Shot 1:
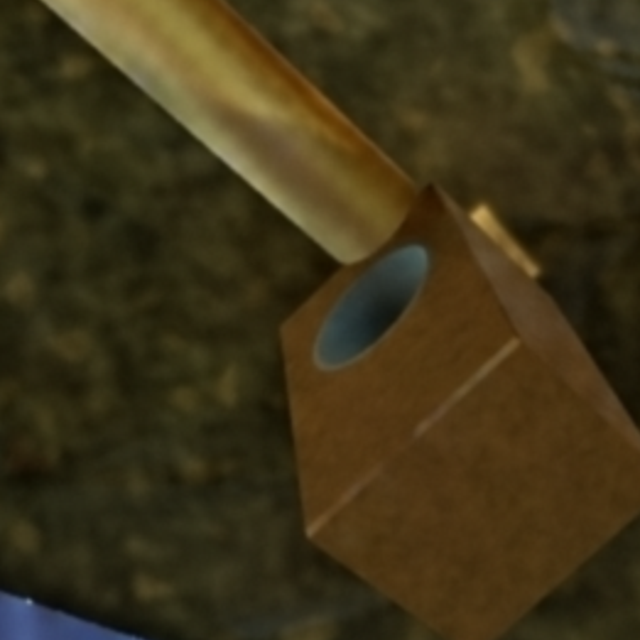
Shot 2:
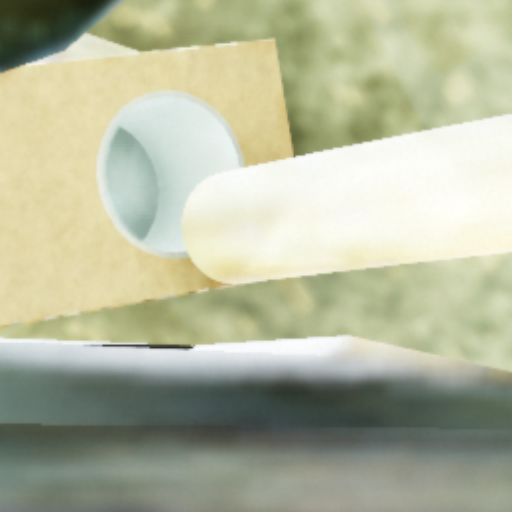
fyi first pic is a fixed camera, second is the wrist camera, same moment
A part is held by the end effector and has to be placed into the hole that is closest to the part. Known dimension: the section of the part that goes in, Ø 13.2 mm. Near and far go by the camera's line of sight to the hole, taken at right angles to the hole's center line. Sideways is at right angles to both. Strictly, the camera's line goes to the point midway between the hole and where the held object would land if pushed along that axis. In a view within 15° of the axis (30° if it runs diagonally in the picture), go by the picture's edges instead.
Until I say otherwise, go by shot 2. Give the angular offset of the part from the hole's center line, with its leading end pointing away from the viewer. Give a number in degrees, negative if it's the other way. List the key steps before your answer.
If it were straight, the part would be seen about 32° from end-on
It's seen about 30° from end-on
Its back end leans 32 - 30 = 2° toward the viewer, so its leading end points away from the viewer
Answer: 2
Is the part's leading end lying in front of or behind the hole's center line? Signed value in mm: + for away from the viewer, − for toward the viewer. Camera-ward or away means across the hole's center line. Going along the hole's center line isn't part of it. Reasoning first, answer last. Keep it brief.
Shot 2: leading end at x=224, y=229, hole at x=172, y=174
Shot 1: leading end at x=383, y=228, hole at x=371, y=304
Let g be the gap along the axis, d the offset away from shot 2's camera, and s the offset downward in shot 2
s ≈ 7.5 mm
In shot 2 it looks 4.6 mm out along the axis: 0.51 g + 0.86 d - 0.03 s = 4.6
In shot 1 it looks 5.0 mm out along the axis: 0.93 g + 0.35 d - 0.07 s = 5.0
Solving: g = 4.9 mm, d = 2.7 mm
Answer: 2.7
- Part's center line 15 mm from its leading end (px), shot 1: x=291, y=144
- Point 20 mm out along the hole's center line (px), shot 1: x=247, y=195
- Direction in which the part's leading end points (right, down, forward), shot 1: [0.64, 0.59, 0.49]
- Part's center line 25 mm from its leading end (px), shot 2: x=340, y=209
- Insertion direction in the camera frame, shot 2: [-0.55, 0.09, 0.83]
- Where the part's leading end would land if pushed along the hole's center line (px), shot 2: x=203, y=232
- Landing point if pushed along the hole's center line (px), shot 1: x=411, y=254
